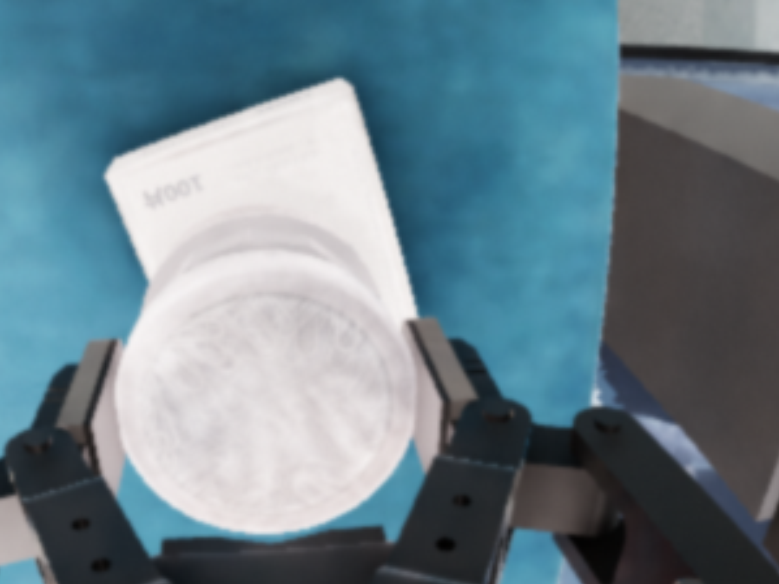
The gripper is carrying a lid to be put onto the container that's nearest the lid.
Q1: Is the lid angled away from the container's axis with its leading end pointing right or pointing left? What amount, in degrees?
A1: right, 1°
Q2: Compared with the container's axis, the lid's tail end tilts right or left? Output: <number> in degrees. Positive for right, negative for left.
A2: -1
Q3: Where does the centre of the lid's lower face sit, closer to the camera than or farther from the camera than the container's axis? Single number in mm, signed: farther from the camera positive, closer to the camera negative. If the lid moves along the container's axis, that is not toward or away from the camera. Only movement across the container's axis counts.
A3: -2.7
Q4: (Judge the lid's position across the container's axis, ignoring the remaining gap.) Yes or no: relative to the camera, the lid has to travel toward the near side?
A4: No
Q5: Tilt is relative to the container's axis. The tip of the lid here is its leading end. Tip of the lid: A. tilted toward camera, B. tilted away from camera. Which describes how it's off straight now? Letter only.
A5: B
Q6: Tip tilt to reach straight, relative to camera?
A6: 5° toward the camera.
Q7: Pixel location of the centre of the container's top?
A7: (264, 347)
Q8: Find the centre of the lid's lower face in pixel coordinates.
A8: (266, 391)
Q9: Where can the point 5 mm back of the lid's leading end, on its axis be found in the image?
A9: (266, 401)
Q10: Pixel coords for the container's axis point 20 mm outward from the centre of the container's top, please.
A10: (268, 388)
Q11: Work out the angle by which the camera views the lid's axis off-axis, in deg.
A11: 26°
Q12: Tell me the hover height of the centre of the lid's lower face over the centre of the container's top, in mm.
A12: 25.5 mm
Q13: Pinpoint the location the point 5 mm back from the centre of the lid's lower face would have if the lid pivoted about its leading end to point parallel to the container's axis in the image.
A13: (267, 403)
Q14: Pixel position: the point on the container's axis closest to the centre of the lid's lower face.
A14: (270, 401)
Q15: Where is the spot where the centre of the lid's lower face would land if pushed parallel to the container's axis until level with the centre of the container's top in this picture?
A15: (260, 337)
